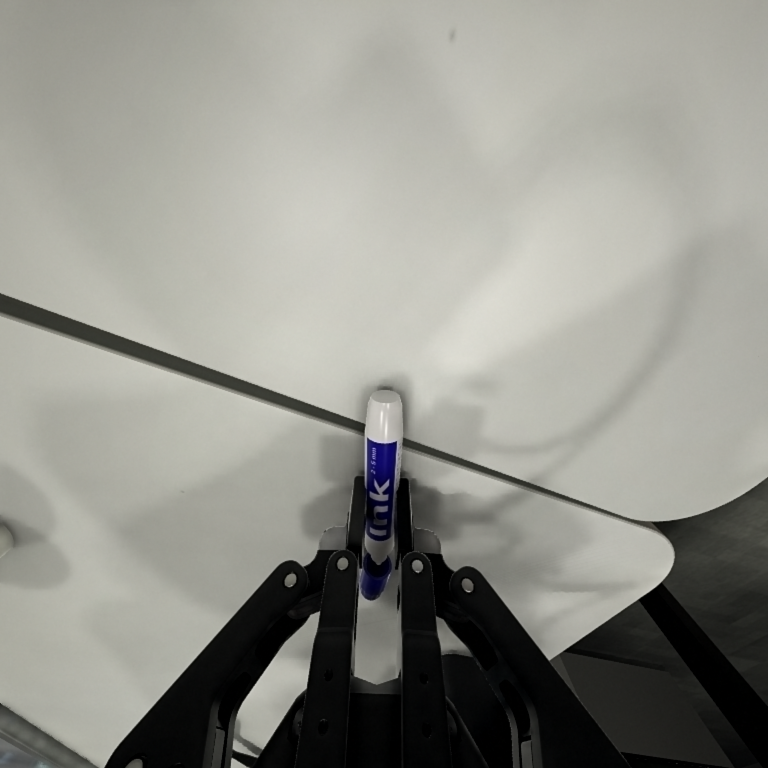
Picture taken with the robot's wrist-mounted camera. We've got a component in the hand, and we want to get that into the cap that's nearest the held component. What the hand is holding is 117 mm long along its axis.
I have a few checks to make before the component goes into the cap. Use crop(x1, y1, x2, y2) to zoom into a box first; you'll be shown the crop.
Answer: crop(340, 490, 440, 590)
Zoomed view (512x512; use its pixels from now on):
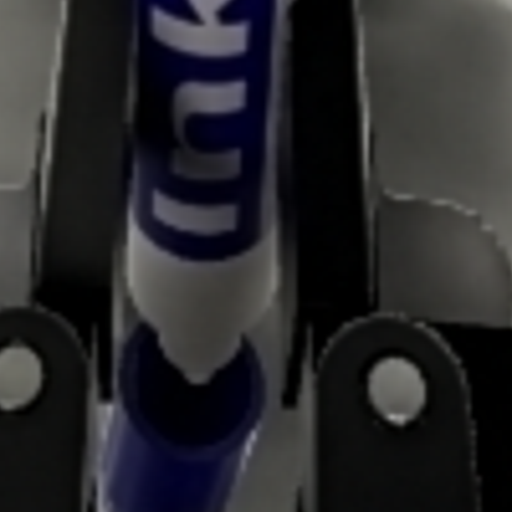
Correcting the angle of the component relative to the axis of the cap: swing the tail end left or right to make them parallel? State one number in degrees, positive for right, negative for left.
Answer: 8.0
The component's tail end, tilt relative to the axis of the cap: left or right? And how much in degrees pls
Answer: 8.0 degrees left
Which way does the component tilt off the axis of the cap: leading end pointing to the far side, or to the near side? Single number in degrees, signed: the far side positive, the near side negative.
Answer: 2.6
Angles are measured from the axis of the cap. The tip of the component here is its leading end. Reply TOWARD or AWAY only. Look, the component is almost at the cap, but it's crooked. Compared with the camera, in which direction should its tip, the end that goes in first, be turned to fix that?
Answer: TOWARD
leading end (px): (198, 366)
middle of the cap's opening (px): (191, 380)
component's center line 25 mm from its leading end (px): (204, 231)
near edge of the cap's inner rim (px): (174, 442)
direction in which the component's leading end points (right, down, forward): [-0.04, 0.90, 0.42]
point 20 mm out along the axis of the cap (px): (221, 275)
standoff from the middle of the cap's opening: 2.9 mm
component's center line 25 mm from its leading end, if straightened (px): (235, 232)
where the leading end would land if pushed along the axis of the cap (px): (194, 380)
